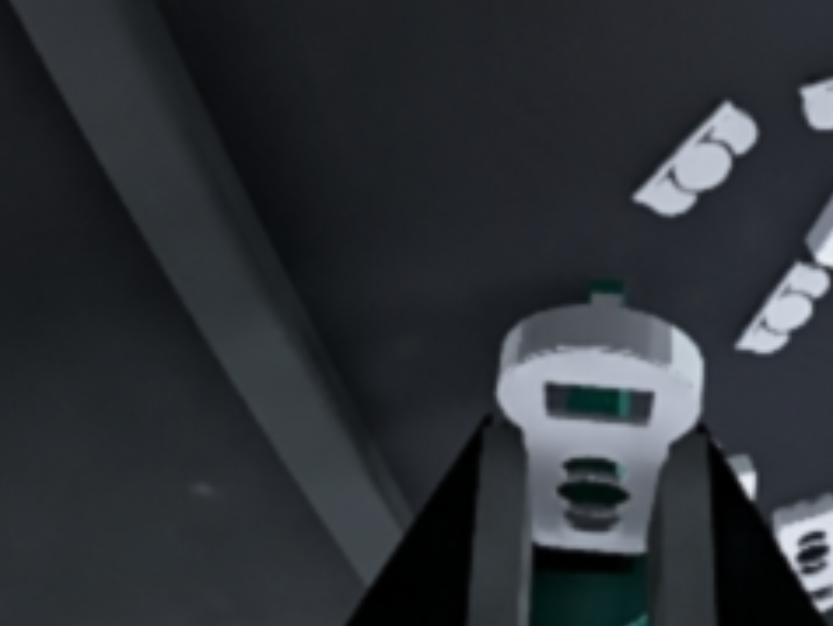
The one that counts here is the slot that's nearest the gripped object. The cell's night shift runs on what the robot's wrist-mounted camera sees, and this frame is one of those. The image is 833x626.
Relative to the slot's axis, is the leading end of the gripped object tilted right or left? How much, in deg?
left, 4°

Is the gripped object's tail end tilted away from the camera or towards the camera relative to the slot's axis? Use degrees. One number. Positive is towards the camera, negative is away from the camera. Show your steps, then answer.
Leading end at (592, 527)
50 mm back along its center line: (601, 359)
If it were straight, that would be at (565, 304)
The difference has a component of 53.4 px towards the camera
At about 6.03 px/mm, that's 53.4 / 6.03 = 8.9 mm
Its tail end leans asin(8.9 / 50) = 10° that way, so its leading end points away from the camera
Answer: 10

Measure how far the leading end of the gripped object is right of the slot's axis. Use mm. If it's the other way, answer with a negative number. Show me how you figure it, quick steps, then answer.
Leading end at (592, 527), slot at (576, 549)
Gap along the axis ≈ 4.0 mm
Pushed straight in, it lands at (593, 541)
Its miss has a component of 17.8 px right
Scale that way ≈ 6.17 px/mm
Offset = 17.8 / 6.17 = 2.9 mm
Answer: 2.9

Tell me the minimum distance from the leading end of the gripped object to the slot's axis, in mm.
3.1 mm
